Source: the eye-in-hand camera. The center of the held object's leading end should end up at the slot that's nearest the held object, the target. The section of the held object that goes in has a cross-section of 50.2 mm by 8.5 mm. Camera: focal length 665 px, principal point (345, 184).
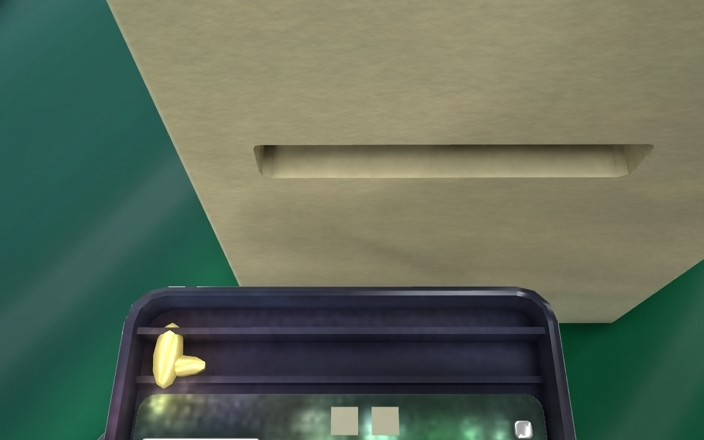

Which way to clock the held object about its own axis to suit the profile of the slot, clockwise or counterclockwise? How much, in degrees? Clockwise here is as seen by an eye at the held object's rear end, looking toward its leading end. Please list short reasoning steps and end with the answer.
Across its leading end, its midline runs from (148, 295) to (534, 295)
Matched to the slot, that would run from (148, 295) to (534, 296)
So it's rolled about 0°
Final answer: 0°
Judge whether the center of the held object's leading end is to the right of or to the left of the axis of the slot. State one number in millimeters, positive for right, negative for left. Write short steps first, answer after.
Leading end at (341, 295), slot at (449, 161)
Gap along the axis ≈ 17.6 mm
Pushed straight in, it lands at (341, 168)
Its miss has a component of 108.6 px left
Scale that way ≈ 7.52 px/mm
Offset = 108.6 / 7.52 = 14.4 mm
Final answer: -14.4
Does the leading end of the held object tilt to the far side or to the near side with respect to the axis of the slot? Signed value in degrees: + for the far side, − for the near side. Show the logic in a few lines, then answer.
If it were straight, the held object would be seen about 73° from end-on
It's seen about 70° from end-on
Its rear end leans 73 - 70 = 3° to the near side, so its leading end points to the far side
Final answer: +3
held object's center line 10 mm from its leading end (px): (341, 378)
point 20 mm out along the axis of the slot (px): (461, 310)
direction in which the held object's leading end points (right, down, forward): [0.00, -0.87, 0.49]
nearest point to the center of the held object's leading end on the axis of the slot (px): (460, 290)
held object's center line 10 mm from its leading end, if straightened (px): (341, 379)
